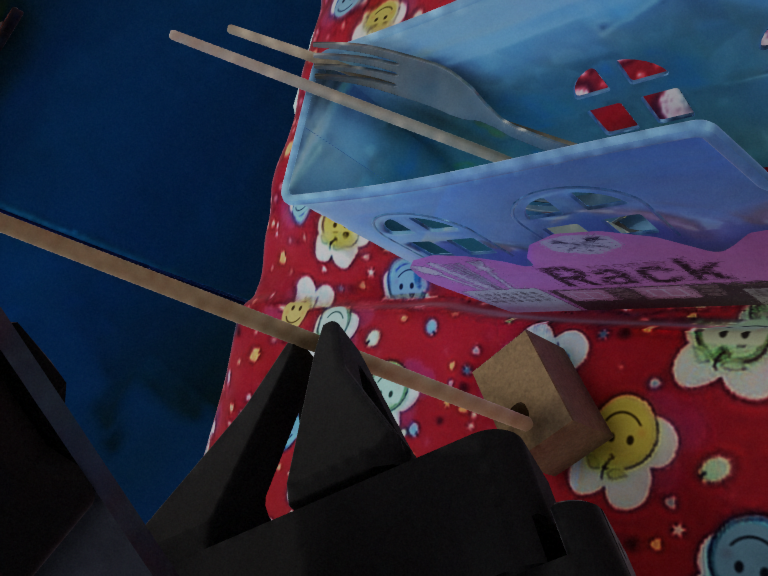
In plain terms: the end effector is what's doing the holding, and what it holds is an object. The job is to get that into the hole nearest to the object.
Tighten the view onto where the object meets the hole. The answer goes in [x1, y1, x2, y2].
[450, 370, 580, 500]
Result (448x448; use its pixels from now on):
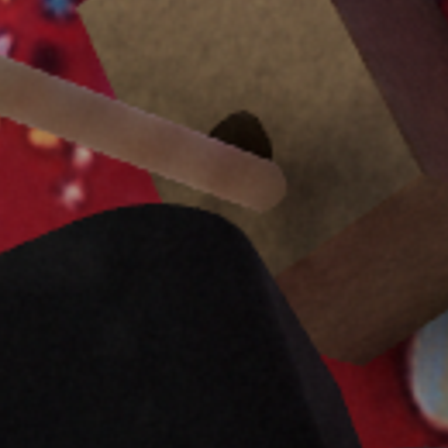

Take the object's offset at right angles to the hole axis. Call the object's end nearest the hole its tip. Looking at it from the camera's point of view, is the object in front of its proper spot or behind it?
front

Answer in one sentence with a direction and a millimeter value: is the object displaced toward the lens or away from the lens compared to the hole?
It is displaced 7 mm toward the lens.

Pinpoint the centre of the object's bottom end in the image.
[268, 187]

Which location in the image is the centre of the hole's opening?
[236, 152]

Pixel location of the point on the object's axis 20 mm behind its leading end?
[154, 144]

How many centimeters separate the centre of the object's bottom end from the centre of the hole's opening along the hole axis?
0.2 cm

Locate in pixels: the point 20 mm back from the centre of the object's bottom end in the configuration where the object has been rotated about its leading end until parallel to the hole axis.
[152, 145]
